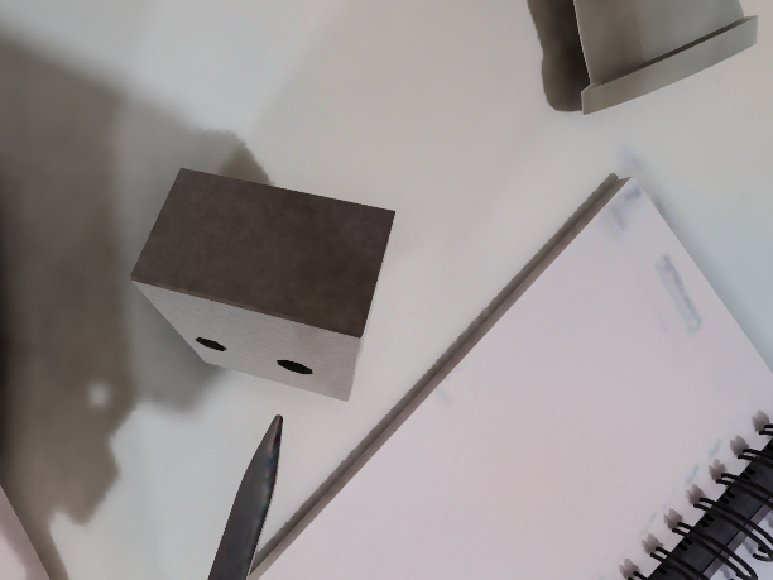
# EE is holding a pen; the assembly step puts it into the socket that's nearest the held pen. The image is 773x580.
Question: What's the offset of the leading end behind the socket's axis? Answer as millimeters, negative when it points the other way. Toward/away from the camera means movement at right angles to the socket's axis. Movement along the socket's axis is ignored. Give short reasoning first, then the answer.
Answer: Leading end at [279, 414], socket at [294, 367]
Gap along the axis ≈ 12.1 mm
Pushed straight in, it lands at [295, 363]
Its miss has a component of 3.8 px toward the viewer
Scale that way ≈ 1.09 px/mm
Offset = 3.8 / 1.09 = 3.5 mm
=> -3.5
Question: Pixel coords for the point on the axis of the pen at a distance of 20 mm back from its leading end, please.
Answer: [250, 508]
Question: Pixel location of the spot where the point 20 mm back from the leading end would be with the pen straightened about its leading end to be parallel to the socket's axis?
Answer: [250, 509]
